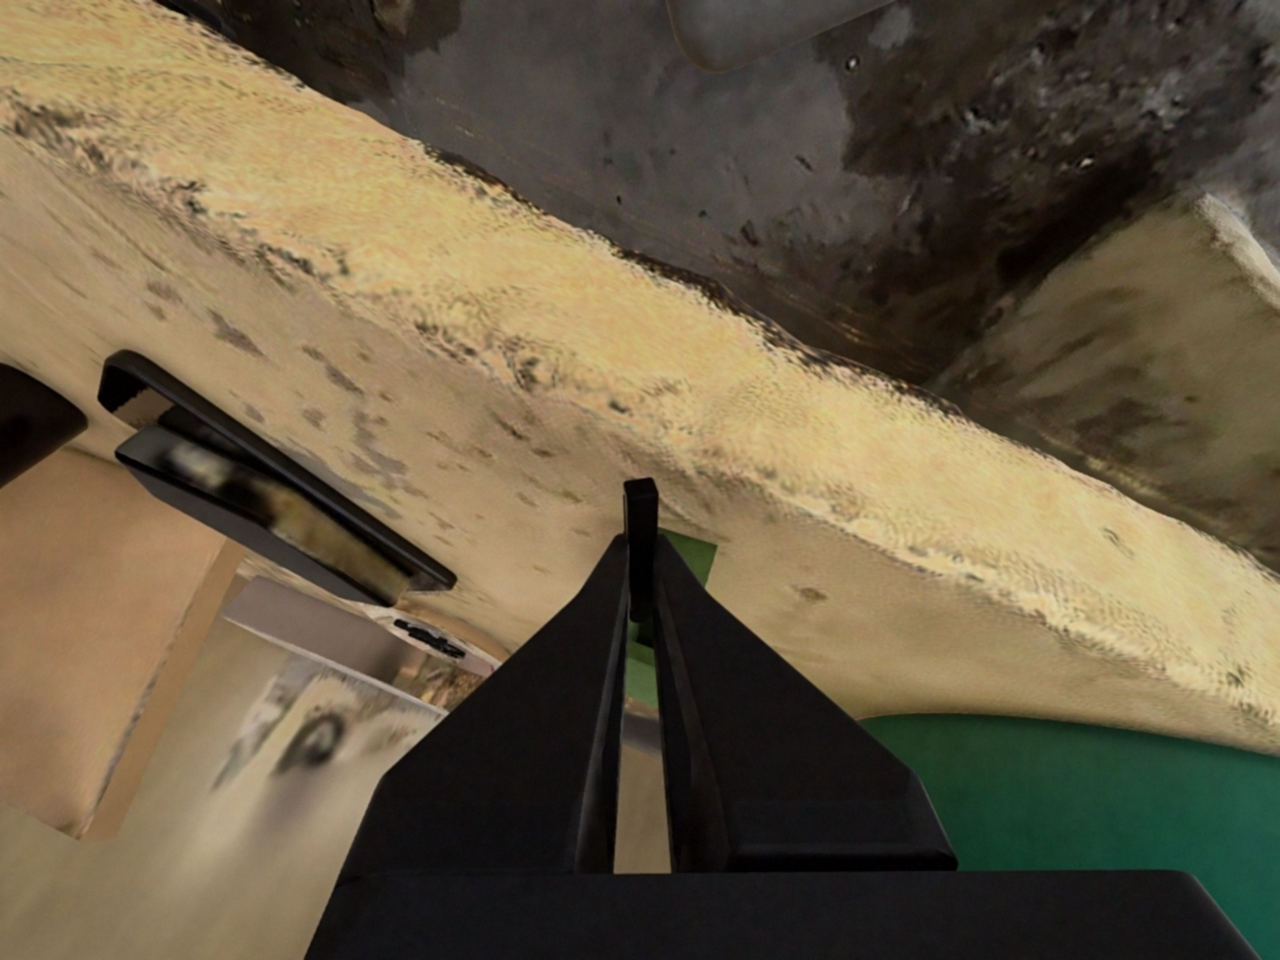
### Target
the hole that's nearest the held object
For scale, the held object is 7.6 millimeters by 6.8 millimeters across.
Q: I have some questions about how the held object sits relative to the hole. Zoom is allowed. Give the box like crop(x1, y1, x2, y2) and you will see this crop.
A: crop(530, 510, 710, 690)
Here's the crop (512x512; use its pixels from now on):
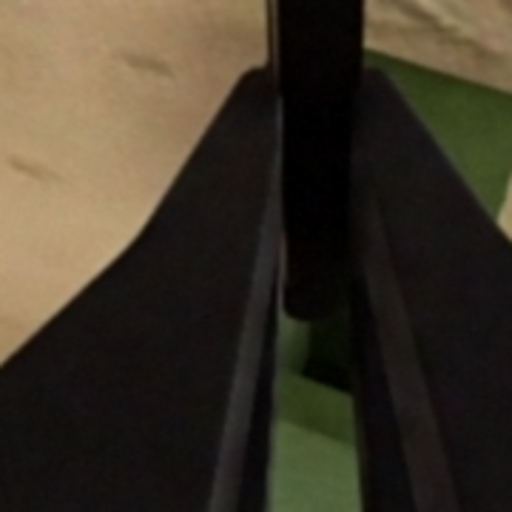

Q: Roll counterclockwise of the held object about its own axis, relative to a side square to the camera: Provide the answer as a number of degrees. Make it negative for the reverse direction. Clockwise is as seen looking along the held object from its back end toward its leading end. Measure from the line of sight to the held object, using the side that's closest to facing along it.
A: 12

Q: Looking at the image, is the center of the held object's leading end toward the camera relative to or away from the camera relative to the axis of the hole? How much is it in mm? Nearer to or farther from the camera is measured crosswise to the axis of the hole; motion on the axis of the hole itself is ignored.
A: Toward, 0.4 mm

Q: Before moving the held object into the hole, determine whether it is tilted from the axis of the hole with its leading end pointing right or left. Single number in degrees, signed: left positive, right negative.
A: -1

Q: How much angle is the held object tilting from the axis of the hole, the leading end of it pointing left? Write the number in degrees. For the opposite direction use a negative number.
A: -1

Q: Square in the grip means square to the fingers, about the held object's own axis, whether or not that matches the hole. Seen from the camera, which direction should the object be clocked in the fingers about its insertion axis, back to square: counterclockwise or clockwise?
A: clockwise

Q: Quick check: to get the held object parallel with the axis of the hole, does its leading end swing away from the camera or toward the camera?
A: Away

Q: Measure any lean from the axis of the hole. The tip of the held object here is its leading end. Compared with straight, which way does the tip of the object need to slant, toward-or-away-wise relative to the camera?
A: Away from the camera

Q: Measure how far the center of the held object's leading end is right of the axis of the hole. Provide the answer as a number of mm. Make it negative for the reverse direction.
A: -3.0

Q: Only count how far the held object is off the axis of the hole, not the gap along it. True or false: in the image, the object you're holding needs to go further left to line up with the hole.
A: False

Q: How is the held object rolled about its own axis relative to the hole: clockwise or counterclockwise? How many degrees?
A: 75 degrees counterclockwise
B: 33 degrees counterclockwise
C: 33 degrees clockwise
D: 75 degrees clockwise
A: B

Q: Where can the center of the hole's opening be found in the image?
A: [344, 333]

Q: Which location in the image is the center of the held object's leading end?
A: [316, 292]

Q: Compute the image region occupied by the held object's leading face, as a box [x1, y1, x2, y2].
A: [277, 260, 356, 327]

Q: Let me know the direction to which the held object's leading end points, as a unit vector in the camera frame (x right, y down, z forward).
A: [0.00, 0.76, 0.65]

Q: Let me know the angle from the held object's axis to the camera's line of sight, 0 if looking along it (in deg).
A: 34 degrees

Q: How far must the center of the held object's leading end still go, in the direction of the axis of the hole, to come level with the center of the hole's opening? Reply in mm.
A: 11.9 mm

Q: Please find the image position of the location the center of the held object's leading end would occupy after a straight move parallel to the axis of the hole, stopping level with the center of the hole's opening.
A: [315, 336]

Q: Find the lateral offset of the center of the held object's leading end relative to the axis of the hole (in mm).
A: 3.1 mm
